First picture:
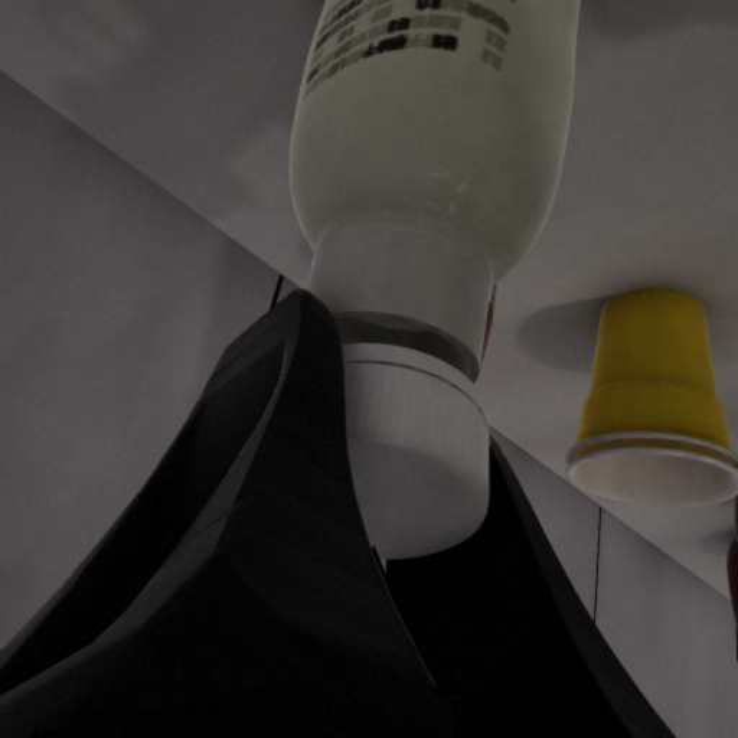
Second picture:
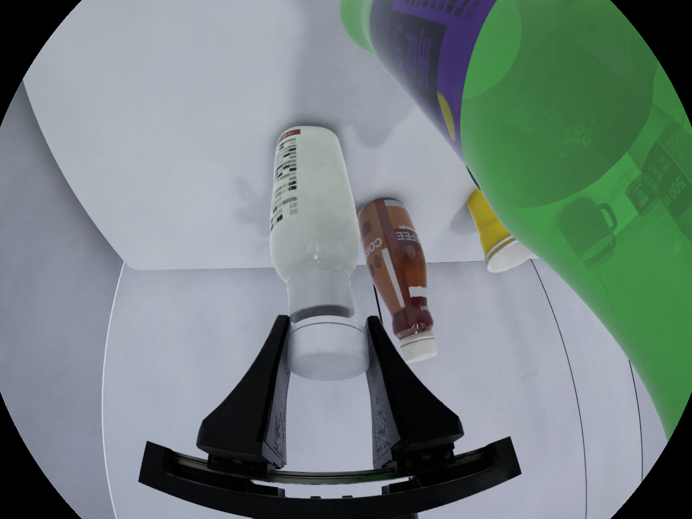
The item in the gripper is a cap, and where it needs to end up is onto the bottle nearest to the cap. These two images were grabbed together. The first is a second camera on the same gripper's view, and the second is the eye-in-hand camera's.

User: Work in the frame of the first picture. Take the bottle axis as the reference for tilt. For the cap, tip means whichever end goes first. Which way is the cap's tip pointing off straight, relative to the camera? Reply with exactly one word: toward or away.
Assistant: away

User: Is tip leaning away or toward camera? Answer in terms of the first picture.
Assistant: away

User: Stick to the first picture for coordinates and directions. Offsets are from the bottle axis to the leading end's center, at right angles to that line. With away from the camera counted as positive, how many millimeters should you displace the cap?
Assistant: -2.4 mm

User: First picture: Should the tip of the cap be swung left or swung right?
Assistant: It should be swung right.

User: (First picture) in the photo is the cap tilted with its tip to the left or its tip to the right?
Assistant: left

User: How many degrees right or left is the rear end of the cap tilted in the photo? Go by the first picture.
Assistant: 4° right.
